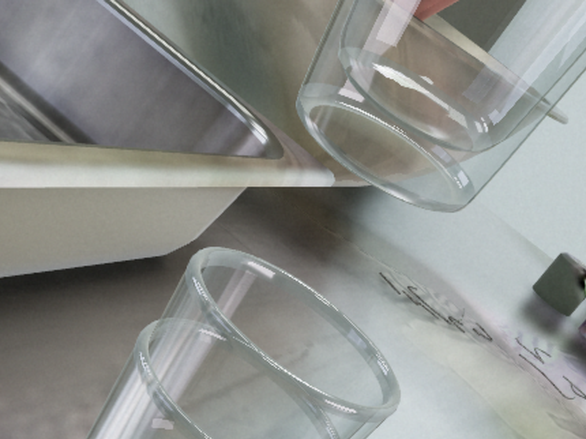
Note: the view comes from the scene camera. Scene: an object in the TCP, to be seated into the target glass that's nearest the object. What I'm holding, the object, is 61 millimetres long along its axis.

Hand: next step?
Tilt the object's tail end 4° to the right and 10° further from the camera, pivoting on its lower end. Shift the object 7.4 mm to the right and 7.5 mm nearer to the camera. Then push it straight in.
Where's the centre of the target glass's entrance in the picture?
(300, 324)
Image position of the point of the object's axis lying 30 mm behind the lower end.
(464, 21)
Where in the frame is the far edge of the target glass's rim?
(319, 295)
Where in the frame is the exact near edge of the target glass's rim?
(276, 361)
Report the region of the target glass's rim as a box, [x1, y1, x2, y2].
[202, 251, 394, 404]
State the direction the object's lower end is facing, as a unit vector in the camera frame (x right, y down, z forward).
[-0.47, 0.74, 0.48]
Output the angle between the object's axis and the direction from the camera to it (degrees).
72°
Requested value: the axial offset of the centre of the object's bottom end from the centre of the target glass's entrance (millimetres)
36.4 mm
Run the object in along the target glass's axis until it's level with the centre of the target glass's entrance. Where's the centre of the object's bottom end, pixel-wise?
(279, 294)
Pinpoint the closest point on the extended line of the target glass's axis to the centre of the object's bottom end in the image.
(407, 182)
